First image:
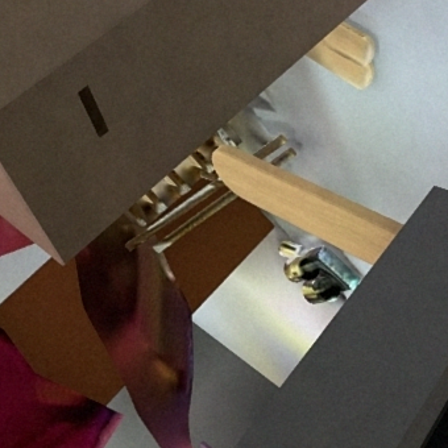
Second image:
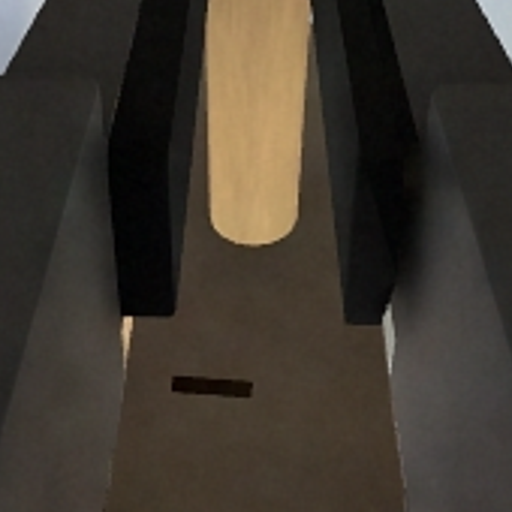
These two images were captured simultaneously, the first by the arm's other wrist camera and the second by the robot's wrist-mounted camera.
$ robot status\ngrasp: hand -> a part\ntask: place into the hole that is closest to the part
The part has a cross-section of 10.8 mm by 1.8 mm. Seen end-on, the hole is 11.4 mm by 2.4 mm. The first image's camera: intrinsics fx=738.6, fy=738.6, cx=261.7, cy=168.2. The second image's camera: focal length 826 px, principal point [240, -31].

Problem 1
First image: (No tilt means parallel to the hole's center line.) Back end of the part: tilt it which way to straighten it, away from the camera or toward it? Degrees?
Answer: Away from the camera, 4°
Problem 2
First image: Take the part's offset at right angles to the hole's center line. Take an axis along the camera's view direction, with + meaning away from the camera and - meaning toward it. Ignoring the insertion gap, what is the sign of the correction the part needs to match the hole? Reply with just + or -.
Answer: -
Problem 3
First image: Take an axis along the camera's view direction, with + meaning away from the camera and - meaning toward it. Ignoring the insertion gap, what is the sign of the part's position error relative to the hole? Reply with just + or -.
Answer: +
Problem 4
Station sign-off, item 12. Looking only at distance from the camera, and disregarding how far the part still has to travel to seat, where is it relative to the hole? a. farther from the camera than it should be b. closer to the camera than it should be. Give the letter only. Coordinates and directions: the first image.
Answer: a
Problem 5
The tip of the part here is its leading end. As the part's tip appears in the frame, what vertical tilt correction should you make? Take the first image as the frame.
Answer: Tip tilted up
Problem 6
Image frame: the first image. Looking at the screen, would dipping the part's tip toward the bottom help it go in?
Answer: No
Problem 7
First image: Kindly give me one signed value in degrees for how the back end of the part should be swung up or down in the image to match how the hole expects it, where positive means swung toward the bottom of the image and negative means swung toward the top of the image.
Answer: +3°
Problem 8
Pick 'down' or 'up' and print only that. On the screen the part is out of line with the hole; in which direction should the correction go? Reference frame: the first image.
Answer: down
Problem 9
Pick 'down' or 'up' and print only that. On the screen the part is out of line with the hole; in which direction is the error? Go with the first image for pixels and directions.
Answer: up
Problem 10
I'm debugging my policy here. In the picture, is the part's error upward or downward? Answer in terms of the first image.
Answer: Upward
